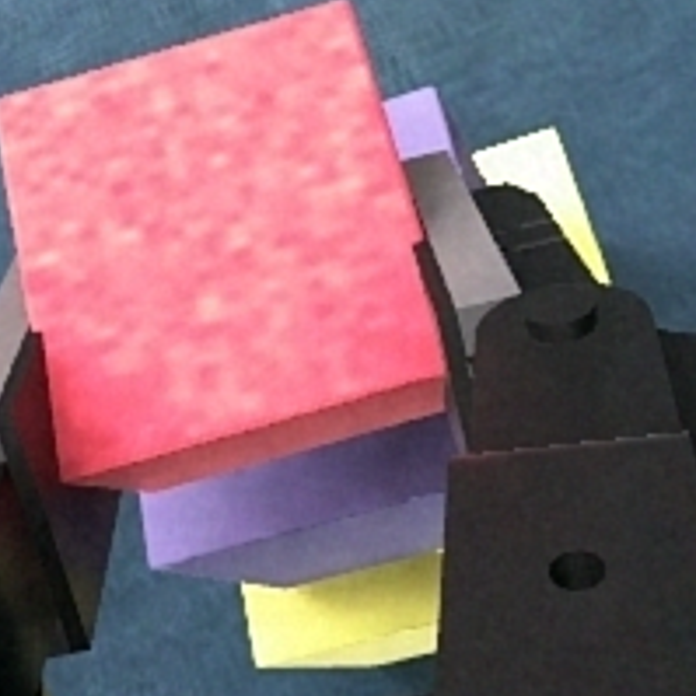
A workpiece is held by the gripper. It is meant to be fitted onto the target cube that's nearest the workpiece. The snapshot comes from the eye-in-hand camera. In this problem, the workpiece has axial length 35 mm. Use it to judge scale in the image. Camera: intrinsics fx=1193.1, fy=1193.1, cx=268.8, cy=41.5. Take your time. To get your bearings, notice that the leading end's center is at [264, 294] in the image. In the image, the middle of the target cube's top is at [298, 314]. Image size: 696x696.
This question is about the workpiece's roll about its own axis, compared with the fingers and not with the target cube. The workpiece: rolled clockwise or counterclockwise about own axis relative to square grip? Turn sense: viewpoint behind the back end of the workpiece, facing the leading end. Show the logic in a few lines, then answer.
Across its leading end, its midline runs from [118, 336] to [411, 252]
Square in the fingers, that would run from [116, 329] to [413, 260]
So it's rolled about 3° counterclockwise
Final answer: counterclockwise
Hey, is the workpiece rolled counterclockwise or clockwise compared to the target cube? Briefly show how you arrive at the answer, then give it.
Across its leading end, its midline runs from [118, 336] to [411, 252]
Matched to the target cube, that would run from [117, 332] to [413, 257]
So it's rolled about 2° counterclockwise
Final answer: counterclockwise
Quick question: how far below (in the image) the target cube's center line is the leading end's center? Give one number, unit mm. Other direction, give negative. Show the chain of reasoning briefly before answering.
Leading end at [264, 294], target cube at [298, 314]
Gap along the axis ≈ 16.4 mm
Pushed straight on, it lands at [308, 328]
Its miss has a component of 15.2 px down in the image
Scale that way ≈ 7.84 px/mm
Offset = 15.2 / 7.84 = 1.9 mm
Final answer: 1.9
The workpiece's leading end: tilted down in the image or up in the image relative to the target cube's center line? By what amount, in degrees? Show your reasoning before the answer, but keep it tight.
Leading end at [264, 294]
30 mm back along its center line: [220, 237]
If it were straight, that would be at [156, 212]
The difference has a component of 30.0 px down in the image
At about 10.32 px/mm, that's 30.0 / 10.32 = 2.9 mm
Its back end leans asin(2.9 / 30) = 6° that way, so its leading end points up in the image
Final answer: up, 6°
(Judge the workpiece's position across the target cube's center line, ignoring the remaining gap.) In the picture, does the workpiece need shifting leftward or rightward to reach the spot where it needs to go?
It needs shifting leftward.
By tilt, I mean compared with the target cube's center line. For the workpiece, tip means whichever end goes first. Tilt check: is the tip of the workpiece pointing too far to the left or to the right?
left
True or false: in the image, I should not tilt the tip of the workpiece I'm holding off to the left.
True
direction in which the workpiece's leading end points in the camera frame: [0.13, 0.37, 0.92]
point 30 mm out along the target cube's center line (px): [209, 244]
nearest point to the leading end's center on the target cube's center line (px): [253, 279]
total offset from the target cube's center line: 2.3 mm
